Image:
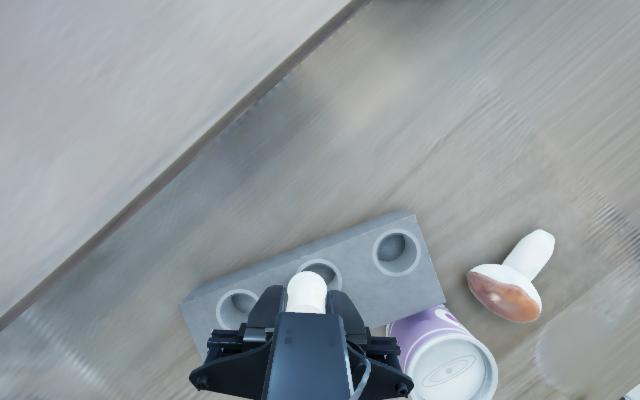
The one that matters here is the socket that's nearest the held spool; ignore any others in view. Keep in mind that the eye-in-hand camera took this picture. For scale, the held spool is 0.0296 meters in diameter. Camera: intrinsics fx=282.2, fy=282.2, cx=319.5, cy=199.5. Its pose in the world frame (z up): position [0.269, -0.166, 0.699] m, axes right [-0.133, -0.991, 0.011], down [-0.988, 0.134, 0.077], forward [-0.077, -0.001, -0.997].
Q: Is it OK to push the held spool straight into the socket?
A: No. Tilt the held spool's back end 4.3 degrees closer to the camera, pivoting on its leading end. Move the held spool 8 mm right and 5 mm closer to the camera. Then guide it straight in.
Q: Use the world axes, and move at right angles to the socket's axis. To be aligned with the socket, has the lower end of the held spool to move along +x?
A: Yes
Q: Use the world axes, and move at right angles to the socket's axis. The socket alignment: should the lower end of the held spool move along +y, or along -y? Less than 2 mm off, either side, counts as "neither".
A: -y
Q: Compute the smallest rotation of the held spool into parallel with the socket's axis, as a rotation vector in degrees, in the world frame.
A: [0, 4, 0]
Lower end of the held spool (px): (307, 289)
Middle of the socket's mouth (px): (318, 282)
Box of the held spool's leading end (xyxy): [287, 271, 326, 307]
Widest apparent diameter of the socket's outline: 40 px
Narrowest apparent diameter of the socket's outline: 39 px
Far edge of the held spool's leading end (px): (306, 307)
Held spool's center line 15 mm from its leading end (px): (306, 299)
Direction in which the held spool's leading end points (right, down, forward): [-0.01, -0.15, 0.99]
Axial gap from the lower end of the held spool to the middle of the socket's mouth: 1 mm
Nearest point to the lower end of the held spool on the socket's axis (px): (318, 283)
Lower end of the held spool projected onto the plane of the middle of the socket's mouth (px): (307, 288)
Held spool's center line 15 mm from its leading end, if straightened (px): (306, 298)
